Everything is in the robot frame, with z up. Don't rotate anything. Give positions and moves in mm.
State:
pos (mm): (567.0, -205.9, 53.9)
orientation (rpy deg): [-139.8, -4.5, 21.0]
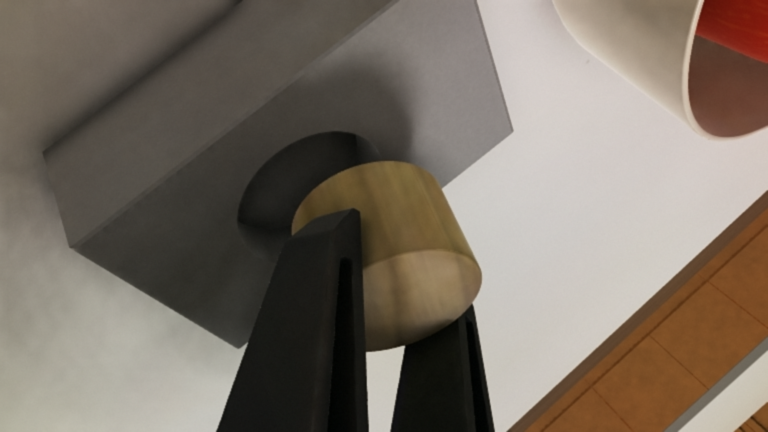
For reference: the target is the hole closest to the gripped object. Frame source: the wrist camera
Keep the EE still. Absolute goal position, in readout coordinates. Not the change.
(567.0, -205.9, 53.9)
